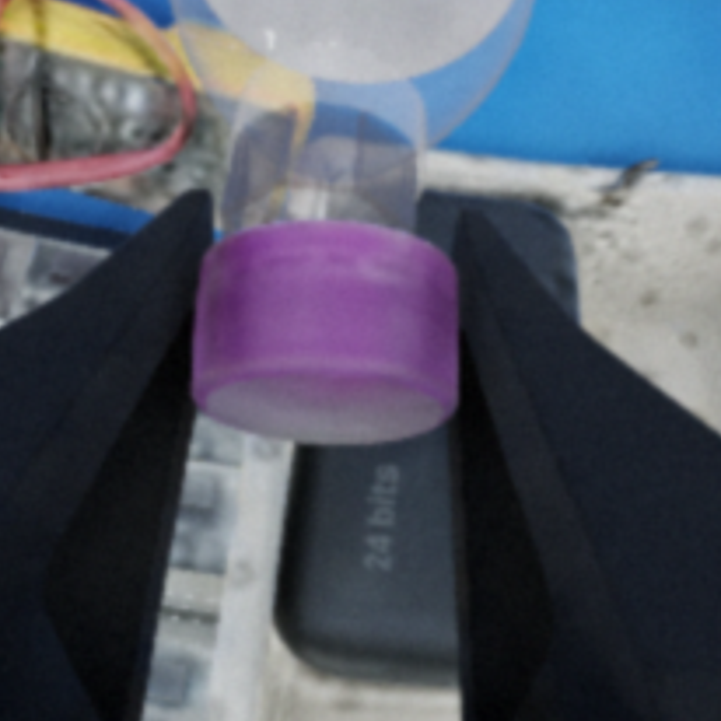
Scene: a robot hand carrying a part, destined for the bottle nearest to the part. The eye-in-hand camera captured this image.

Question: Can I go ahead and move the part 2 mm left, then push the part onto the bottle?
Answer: No. Swing the part's rear end 4° left and 11° to the near side, pivoting on its leading end. Then make that move, and guide it straight on.
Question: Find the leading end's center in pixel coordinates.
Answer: (328, 278)
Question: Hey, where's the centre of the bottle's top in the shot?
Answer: (316, 244)
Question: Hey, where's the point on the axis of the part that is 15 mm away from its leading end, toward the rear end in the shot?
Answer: (324, 397)
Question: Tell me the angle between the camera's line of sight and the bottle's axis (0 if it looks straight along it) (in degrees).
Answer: 52°
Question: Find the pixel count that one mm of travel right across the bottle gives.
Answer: 8.3
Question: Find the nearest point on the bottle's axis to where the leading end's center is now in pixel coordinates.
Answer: (312, 278)
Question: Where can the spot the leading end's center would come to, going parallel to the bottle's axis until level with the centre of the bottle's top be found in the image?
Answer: (332, 245)
